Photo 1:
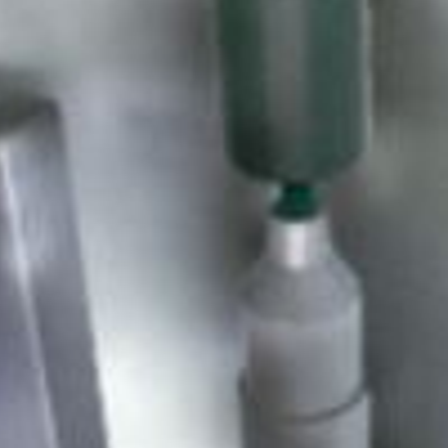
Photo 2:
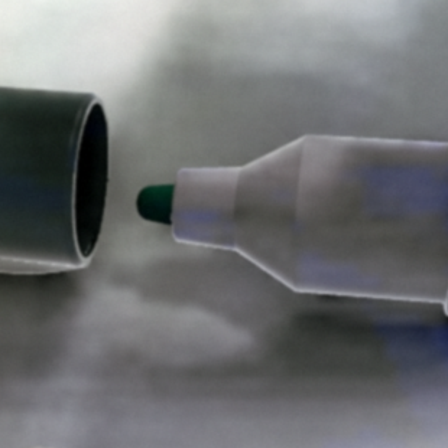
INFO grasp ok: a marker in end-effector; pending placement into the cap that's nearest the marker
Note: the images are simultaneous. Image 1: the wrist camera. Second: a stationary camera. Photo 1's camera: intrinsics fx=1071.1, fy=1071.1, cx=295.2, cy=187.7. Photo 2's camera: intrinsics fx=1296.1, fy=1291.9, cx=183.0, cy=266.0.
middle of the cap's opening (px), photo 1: (296, 150)
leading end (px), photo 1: (296, 178)
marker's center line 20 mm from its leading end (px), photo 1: (300, 316)
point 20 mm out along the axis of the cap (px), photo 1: (303, 293)
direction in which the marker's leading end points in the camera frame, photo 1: [-0.02, -0.88, -0.47]
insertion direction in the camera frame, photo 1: [-0.05, -0.87, -0.48]
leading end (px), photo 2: (137, 202)
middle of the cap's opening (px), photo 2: (92, 180)
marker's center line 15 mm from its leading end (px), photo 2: (291, 212)
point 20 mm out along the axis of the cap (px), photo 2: (297, 197)
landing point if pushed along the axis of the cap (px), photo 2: (91, 198)
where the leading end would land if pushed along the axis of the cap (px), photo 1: (294, 143)
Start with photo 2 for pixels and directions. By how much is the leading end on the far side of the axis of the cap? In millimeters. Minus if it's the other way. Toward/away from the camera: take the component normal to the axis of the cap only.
0.1
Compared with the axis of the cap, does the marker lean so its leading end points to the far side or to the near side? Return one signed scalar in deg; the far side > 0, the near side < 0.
1
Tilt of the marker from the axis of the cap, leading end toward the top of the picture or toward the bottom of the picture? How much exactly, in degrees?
1 degree down
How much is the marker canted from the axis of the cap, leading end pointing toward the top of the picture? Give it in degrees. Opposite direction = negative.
-1
